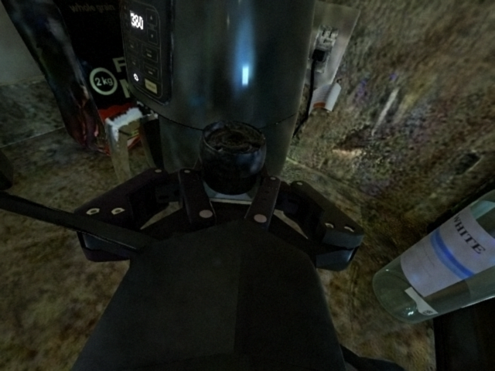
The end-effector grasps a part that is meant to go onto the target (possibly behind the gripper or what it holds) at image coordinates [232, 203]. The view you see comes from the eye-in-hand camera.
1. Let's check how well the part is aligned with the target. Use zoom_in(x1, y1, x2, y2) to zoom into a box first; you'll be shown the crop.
zoom_in(160, 90, 300, 230)
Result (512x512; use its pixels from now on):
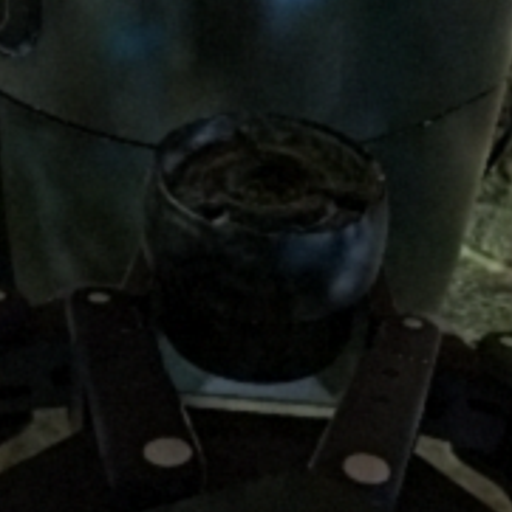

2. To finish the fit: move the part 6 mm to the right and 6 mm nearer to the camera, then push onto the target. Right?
Yes. It's already straight, so go ahead.
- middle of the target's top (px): (266, 416)
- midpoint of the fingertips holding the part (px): (259, 278)
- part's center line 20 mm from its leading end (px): (263, 253)
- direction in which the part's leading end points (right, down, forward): [-0.13, 0.71, 0.69]
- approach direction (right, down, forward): [-0.14, 0.71, 0.69]
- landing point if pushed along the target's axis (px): (248, 398)
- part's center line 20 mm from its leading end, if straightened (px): (264, 253)
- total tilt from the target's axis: 0.8°
